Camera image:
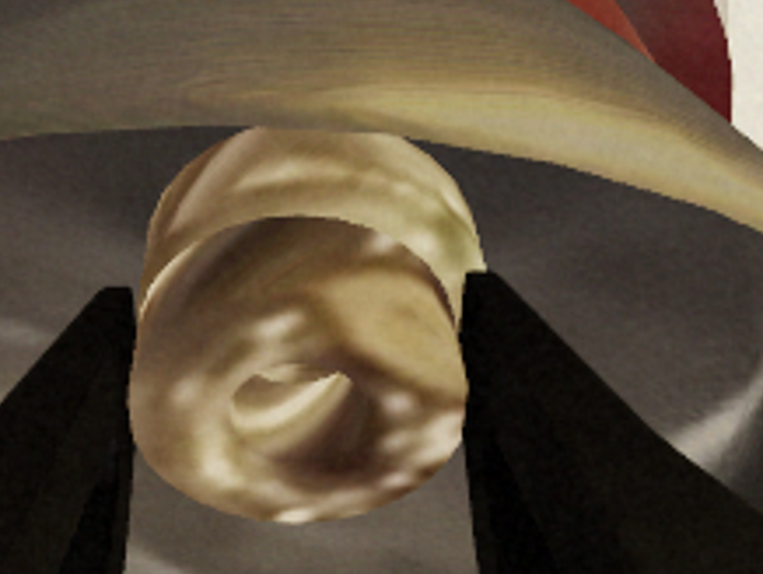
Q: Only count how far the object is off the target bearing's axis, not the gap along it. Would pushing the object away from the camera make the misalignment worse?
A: No
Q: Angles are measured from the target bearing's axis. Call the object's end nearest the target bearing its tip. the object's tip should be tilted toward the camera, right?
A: no
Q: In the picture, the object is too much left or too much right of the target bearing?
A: Too much left
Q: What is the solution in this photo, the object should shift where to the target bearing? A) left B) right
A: B
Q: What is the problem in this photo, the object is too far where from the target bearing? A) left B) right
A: A
